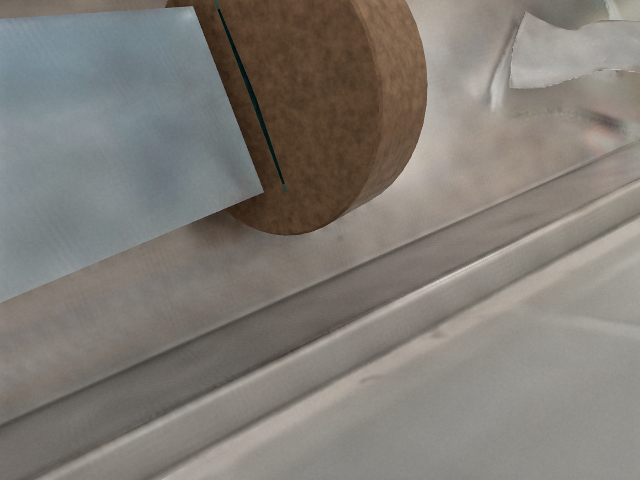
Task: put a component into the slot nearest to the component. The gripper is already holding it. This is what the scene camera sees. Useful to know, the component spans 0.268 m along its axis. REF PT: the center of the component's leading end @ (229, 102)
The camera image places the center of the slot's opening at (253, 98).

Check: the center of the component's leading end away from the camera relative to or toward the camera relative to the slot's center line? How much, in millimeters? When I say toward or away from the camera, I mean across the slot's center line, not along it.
toward, 2 mm
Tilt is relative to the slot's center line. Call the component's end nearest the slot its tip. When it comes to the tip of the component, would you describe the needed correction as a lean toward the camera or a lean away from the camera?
Away
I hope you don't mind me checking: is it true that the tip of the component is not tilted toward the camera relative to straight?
No
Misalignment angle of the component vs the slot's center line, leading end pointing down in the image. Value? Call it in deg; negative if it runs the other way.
-1
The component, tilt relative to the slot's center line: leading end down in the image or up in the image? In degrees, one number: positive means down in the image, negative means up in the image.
-1
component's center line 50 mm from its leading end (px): (35, 148)
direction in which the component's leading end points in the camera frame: [0.63, -0.36, 0.69]
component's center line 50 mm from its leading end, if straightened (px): (41, 142)
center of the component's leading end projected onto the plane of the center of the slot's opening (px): (258, 96)
